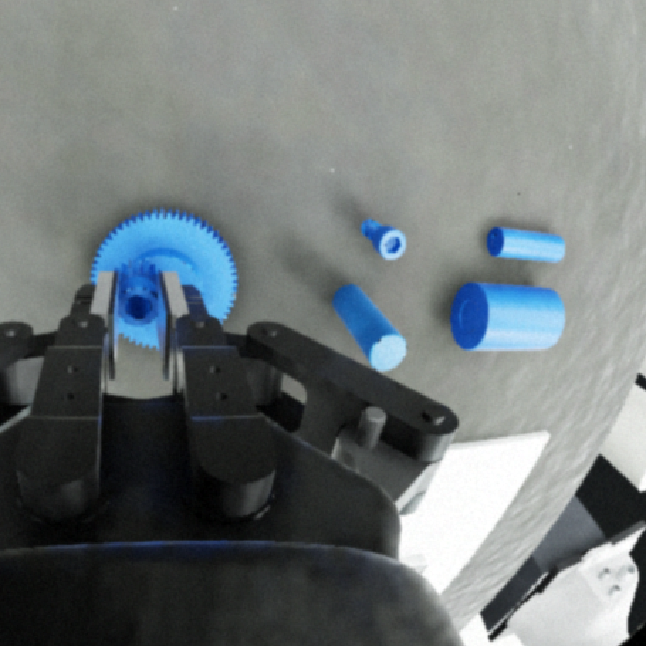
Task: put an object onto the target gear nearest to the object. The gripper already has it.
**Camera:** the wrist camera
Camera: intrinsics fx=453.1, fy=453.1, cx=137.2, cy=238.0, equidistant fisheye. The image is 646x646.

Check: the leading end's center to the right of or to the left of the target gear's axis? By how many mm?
Left, 10 mm
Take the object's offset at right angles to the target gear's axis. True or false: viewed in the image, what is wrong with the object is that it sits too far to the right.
False
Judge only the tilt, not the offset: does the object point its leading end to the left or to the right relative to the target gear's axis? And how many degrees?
Left, 7 degrees
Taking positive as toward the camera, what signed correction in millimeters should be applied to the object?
-3 mm
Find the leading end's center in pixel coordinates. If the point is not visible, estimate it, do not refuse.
(136, 284)
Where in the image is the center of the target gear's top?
(162, 295)
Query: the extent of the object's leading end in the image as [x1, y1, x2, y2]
[108, 258, 164, 310]
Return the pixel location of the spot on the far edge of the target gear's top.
(154, 331)
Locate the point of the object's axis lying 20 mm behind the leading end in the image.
(138, 307)
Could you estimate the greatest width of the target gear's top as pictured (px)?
83 px
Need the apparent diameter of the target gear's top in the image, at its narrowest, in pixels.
76 px
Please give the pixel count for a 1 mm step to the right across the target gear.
2.5
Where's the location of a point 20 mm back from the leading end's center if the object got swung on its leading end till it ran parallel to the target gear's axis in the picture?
(130, 306)
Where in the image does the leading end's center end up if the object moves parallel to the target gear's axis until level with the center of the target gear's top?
(137, 282)
